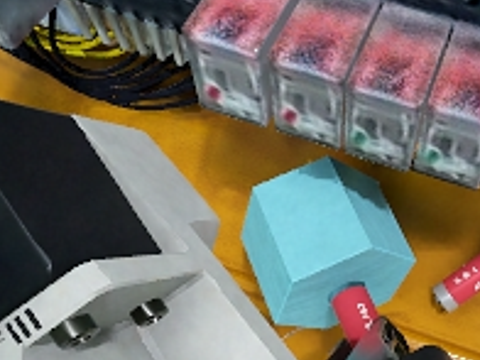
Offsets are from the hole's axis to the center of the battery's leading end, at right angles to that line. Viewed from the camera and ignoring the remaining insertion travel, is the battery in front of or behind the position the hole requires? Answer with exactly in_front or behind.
in_front
